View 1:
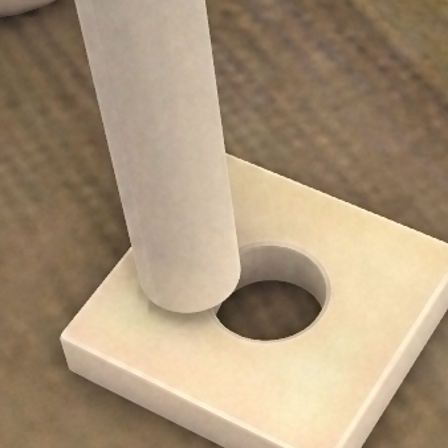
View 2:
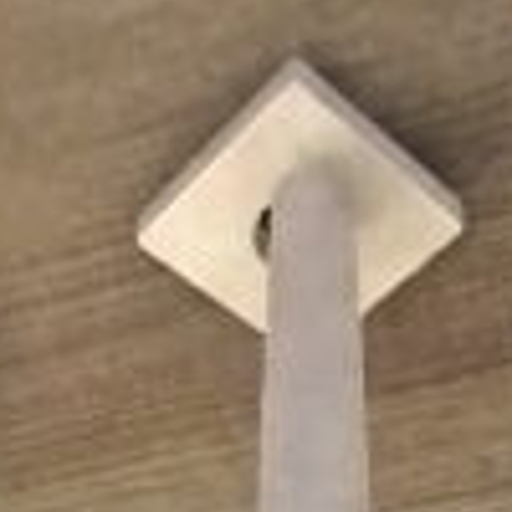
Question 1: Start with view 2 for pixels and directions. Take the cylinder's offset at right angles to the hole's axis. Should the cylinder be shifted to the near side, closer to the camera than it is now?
No
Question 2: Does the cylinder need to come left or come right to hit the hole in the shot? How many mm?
Left, 1.9 mm
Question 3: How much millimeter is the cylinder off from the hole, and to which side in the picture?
1.9 mm to the right
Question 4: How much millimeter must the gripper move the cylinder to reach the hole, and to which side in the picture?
1.9 mm to the left
